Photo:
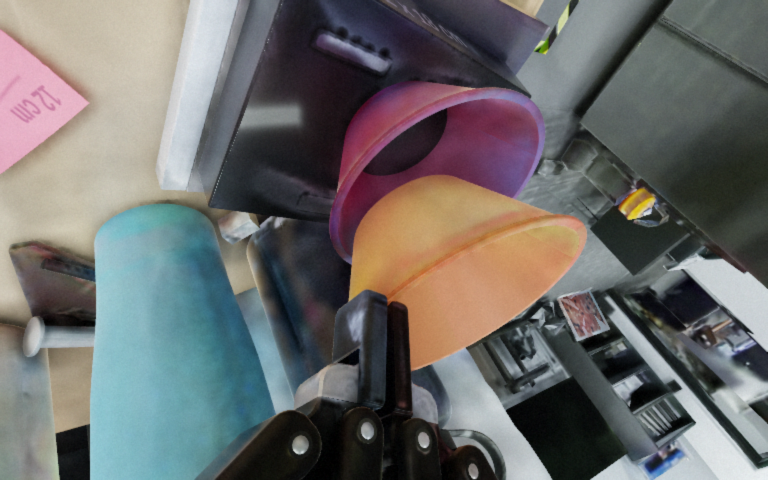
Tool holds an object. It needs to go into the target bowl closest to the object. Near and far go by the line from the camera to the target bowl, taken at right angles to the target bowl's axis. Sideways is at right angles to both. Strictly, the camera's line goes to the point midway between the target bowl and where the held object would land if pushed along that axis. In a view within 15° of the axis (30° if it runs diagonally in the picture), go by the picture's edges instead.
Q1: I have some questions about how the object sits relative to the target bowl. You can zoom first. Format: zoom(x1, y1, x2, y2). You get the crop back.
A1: zoom(270, 40, 690, 460)
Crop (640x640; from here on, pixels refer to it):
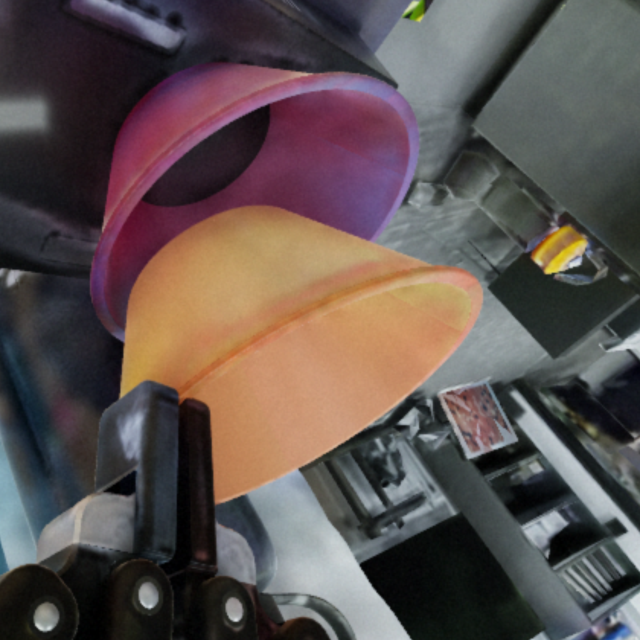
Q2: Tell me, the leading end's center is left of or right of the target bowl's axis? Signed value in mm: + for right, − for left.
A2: -19.7
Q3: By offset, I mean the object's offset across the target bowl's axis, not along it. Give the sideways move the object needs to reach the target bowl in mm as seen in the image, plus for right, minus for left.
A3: +19.7 mm
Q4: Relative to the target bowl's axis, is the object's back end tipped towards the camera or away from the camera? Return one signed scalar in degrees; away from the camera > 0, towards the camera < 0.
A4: 1
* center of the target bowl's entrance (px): (262, 239)
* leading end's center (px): (213, 273)
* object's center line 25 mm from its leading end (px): (249, 330)
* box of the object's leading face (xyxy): [126, 202, 295, 332]
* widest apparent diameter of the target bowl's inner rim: 347 px
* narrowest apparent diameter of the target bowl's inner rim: 188 px
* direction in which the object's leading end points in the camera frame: [-0.42, -0.75, 0.51]
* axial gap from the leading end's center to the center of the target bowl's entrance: 1.1 mm
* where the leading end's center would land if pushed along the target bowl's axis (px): (212, 270)
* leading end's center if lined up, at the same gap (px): (263, 241)
